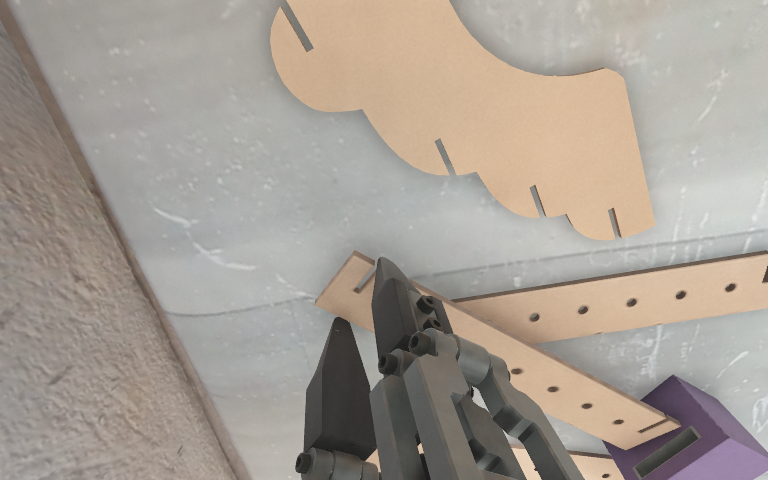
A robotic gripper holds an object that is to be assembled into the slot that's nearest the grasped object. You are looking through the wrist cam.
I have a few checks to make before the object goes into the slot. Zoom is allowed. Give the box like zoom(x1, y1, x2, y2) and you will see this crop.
zoom(458, 170, 768, 480)
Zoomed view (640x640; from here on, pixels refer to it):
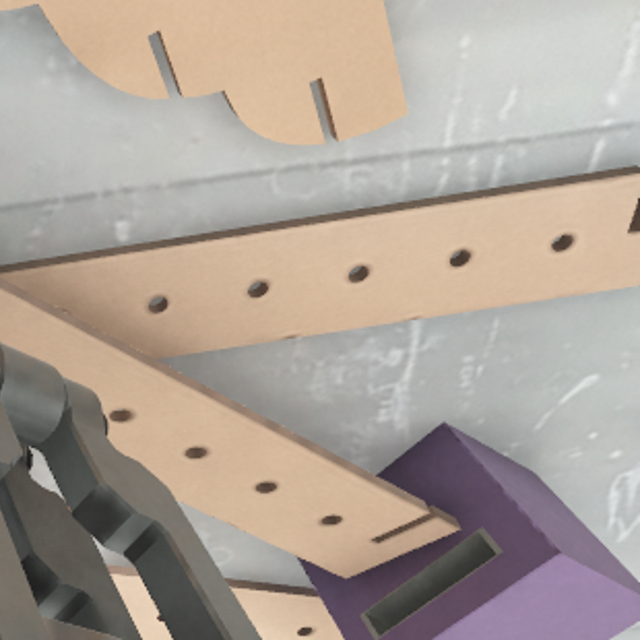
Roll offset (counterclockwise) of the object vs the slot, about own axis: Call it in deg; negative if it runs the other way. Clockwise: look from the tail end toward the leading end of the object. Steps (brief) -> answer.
Across its leading end, its midline runs from x=343, y=573 to x=458, y=523
Matched to the slot, that would run from x=349, y=585 to x=450, y=511
So it's rolled about 11° clockwise
=> -11
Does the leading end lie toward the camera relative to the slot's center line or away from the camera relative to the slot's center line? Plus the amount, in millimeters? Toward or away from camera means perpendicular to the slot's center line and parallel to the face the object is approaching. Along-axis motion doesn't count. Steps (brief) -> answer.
Leading end at x=398, y=549, slot at x=427, y=585
Gap along the axis ≈ 3.7 mm
Pushed straight in, it lands at x=407, y=553
Its miss has a component of 28.8 px away from the camera
Scale that way ≈ 4.13 px/mm
Offset = 28.8 / 4.13 = 7.0 mm
=> 7.0 mm away
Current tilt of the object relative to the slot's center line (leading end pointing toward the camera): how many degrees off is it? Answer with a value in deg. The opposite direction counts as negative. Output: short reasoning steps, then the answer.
If it were straight, the object would be seen about 35° from end-on
It's seen about 35° from end-on
Its tail end leans 35 - 35 = 0°
=> 0
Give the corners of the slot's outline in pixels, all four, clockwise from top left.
x=364, y=612, x=478, y=531, x=496, y=554, x=379, y=636
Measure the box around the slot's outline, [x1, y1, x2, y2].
[364, 531, 496, 636]
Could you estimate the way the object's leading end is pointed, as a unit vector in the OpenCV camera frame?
[0.84, 0.46, 0.28]
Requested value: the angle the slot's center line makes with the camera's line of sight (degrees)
33
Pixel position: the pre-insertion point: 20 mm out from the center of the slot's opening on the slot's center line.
x=375, y=560
